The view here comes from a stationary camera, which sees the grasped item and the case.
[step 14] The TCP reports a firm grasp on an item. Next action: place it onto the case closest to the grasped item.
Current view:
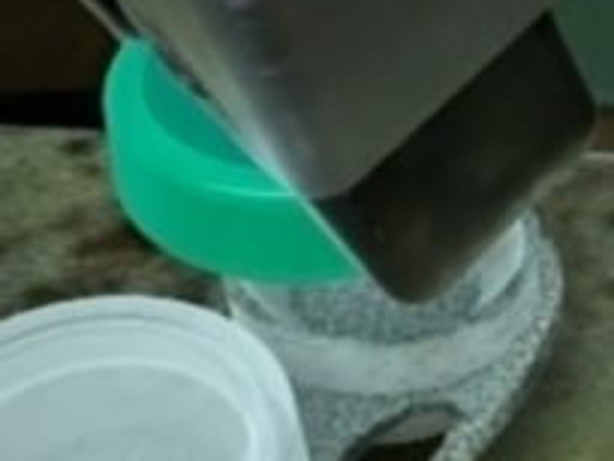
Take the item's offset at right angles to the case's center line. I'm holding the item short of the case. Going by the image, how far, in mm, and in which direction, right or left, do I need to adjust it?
5 mm, right
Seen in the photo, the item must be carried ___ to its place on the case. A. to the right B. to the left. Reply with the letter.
A
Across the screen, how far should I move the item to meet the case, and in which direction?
5 mm to the right
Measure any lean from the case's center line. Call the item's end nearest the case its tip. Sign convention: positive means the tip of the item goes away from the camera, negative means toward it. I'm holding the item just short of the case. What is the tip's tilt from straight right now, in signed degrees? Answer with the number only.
3
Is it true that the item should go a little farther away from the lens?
Yes
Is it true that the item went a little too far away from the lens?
No
